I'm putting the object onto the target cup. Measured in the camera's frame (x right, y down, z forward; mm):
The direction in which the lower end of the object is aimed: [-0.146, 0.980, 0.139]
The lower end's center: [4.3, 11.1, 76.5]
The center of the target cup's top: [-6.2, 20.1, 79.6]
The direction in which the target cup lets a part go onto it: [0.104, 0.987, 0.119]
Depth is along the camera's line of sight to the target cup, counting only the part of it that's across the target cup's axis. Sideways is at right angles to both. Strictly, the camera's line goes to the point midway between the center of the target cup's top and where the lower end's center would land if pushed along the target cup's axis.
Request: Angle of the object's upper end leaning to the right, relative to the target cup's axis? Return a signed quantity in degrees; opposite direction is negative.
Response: 14

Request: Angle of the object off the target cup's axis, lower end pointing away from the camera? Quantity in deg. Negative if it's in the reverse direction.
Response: 2

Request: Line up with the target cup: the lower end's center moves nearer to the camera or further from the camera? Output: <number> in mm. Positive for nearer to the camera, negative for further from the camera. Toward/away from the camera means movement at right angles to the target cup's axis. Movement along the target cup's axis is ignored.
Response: -2.5

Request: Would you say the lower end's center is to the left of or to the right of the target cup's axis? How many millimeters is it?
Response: Right, 11.3 mm
